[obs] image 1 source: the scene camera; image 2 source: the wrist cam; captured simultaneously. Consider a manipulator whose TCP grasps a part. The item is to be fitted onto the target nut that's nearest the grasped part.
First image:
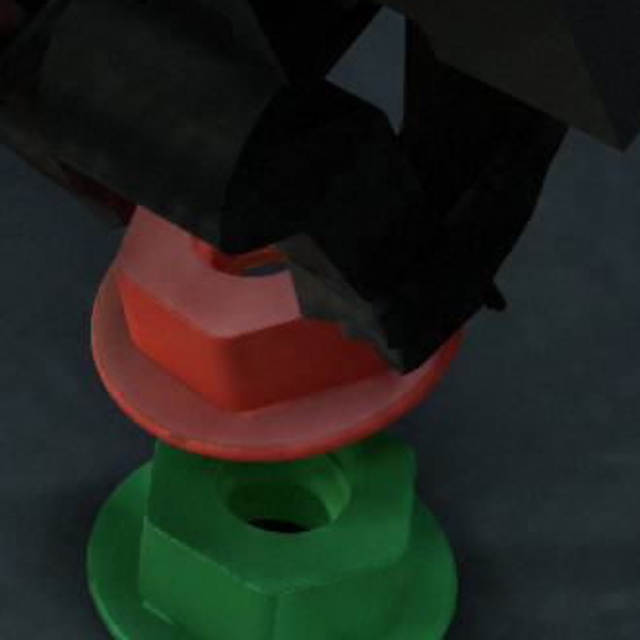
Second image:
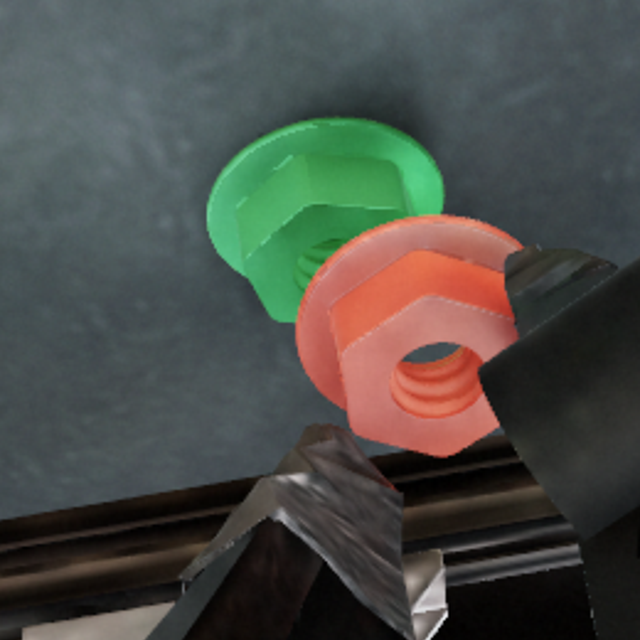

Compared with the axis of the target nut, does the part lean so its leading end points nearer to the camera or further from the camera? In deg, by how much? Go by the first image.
5 deg further

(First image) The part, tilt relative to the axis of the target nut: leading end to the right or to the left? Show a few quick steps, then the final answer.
Leading end at (279, 320)
10 mm back along its center line: (263, 246)
If it were straight, that would be at (288, 239)
The difference has a component of 24.2 px to the left
At about 11.23 px/mm, that's 24.2 / 11.23 = 2.2 mm
Its back end leans asin(2.2 / 10) = 13° that way, so its leading end points to the right
=> right

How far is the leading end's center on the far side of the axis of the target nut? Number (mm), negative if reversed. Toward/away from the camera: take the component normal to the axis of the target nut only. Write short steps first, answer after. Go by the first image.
The first image: leading end at (279, 320), target nut at (283, 482)
The second image: leading end at (423, 321), target nut at (337, 270)
Let g be the gap along the axis, d the offset away from the first image's camera, and s the offset to the right in the first image
s ≈ -2.1 mm
In the first image it looks 14.5 mm out along the axis: 0.69 g + 0.72 d = 14.5
In the second image it looks 10.1 mm across the axis (right is positive): 0.94 d - 0.33 s = 10.1
Solving: g = 10.6 mm, d = 10.0 mm
=> 10.0
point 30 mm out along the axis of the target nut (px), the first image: (313, 240)
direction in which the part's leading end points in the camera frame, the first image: [0.19, 0.70, 0.69]
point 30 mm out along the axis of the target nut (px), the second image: (371, 448)
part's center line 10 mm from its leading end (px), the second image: (435, 367)
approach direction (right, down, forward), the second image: [-0.15, -0.75, 0.65]
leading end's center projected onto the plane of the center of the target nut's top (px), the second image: (409, 263)
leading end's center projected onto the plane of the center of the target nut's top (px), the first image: (269, 402)
